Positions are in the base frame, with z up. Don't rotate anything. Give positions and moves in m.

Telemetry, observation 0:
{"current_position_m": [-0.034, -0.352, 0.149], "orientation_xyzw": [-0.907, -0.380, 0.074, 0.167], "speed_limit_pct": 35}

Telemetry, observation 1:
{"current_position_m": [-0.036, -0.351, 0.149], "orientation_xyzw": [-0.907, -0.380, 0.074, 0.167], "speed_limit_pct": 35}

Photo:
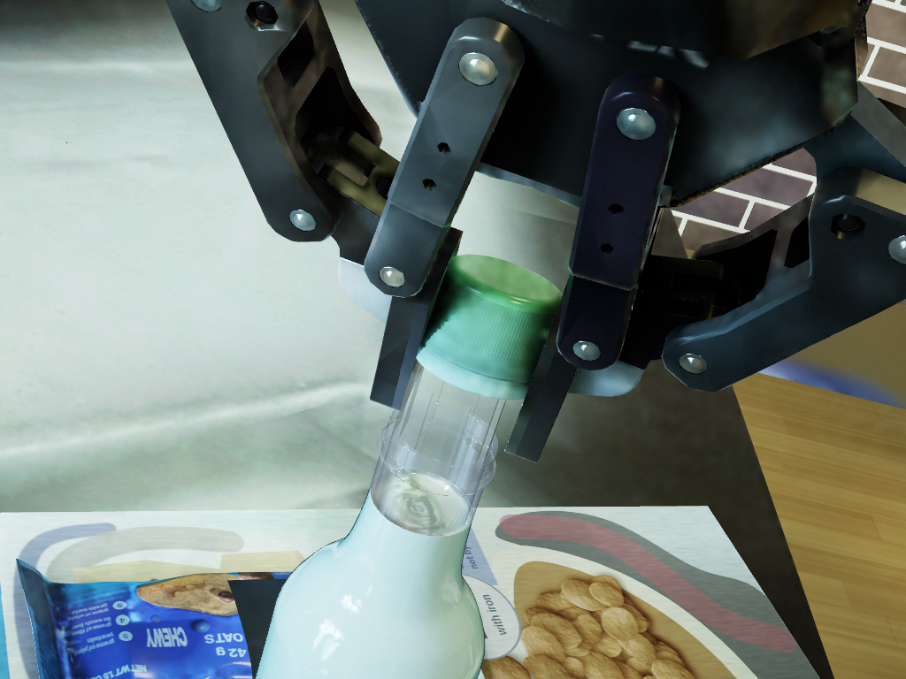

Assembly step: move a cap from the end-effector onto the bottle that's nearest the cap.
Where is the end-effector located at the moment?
[-0.036, -0.351, 0.149]
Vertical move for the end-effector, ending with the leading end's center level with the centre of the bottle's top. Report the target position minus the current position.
[0.000, 0.000, -0.003]
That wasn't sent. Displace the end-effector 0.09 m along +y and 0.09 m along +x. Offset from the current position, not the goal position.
[0.090, 0.090, 0.000]
